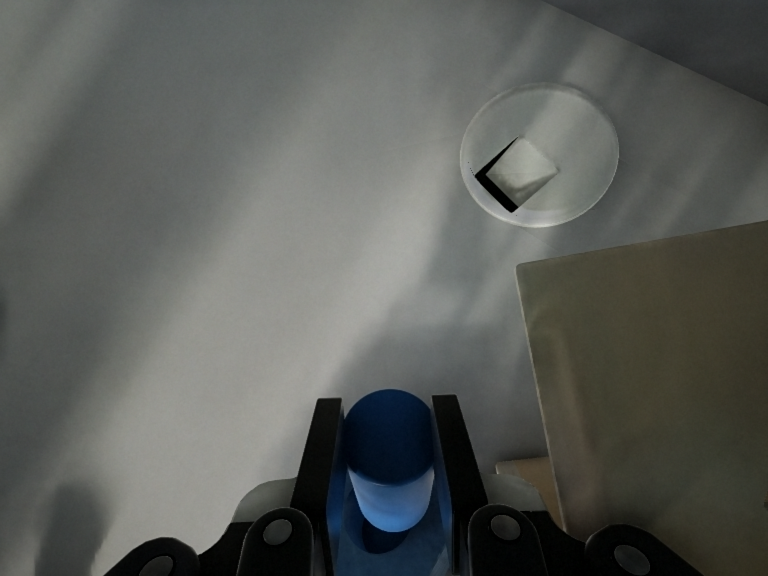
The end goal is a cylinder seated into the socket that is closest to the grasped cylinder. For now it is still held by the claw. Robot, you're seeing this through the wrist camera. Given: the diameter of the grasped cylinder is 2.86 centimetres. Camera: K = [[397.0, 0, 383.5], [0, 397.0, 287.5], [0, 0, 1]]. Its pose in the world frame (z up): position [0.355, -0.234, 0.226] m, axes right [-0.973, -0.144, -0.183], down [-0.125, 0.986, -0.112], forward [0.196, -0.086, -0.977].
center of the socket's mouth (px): (378, 511)
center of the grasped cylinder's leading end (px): (393, 490)
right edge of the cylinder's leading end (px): (430, 490)
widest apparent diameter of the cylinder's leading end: 79 px
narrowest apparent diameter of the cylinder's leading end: 72 px
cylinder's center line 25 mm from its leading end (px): (392, 470)
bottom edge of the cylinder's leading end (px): (394, 532)
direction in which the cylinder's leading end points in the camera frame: [0.04, 0.67, 0.74]
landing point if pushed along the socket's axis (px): (398, 498)
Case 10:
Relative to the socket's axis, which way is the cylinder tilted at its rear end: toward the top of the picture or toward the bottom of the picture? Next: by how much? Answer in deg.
0 degrees
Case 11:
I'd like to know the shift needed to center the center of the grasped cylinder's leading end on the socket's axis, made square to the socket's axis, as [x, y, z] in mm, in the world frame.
[7.0, 5.5, 2.8]
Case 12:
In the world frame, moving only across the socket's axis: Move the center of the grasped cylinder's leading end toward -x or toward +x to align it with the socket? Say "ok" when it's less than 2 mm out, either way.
+x
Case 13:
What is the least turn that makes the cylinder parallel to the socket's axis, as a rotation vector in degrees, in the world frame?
[-2, 7, 5]
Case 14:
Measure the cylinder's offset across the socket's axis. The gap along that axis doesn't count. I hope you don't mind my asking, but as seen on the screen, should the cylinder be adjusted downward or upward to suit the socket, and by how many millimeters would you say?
Downward, 4.4 mm
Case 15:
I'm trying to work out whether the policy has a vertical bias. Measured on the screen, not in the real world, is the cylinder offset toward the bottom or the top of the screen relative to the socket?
Top
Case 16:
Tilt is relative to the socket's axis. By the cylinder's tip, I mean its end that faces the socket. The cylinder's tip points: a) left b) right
a
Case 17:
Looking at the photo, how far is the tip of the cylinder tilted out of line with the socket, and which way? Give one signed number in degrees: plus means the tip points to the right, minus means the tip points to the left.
-8°
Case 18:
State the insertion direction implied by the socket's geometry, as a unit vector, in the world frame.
[-0.11, 0.56, -0.82]
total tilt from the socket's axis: 8 degrees
